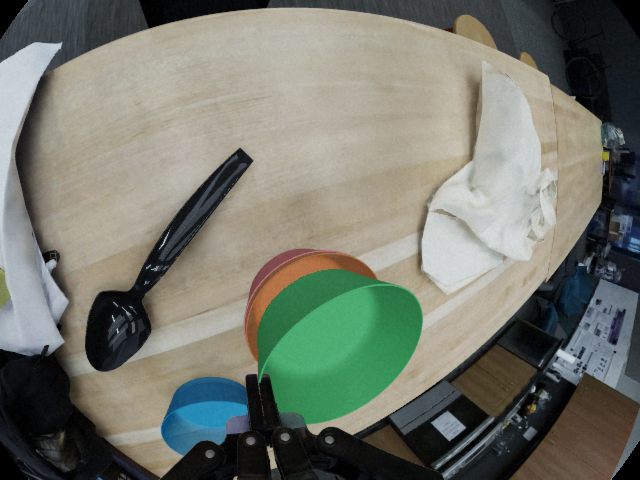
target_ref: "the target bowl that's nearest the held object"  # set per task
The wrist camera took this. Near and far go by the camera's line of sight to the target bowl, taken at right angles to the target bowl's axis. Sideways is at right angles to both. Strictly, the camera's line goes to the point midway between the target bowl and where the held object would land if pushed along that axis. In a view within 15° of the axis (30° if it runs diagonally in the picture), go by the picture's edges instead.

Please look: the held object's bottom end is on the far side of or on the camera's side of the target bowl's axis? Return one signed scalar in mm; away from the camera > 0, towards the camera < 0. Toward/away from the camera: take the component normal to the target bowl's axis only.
-7.4
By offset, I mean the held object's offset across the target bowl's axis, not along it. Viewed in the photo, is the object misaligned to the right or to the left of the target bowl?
Left
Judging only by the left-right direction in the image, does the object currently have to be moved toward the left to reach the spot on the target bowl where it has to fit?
No
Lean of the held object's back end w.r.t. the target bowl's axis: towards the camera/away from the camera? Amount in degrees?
away, 6°
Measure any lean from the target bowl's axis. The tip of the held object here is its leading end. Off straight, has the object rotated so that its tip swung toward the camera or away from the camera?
Toward the camera
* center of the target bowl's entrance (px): x=320, y=324
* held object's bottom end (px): x=319, y=325
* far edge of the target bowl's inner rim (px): x=349, y=360
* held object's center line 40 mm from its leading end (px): x=346, y=360
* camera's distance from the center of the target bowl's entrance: 21.1 cm
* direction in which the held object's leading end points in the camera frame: [-0.44, -0.32, 0.84]
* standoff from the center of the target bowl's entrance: 8.9 mm
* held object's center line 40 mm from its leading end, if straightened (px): x=343, y=357
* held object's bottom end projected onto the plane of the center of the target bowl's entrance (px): x=314, y=320
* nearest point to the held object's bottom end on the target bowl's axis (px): x=325, y=330
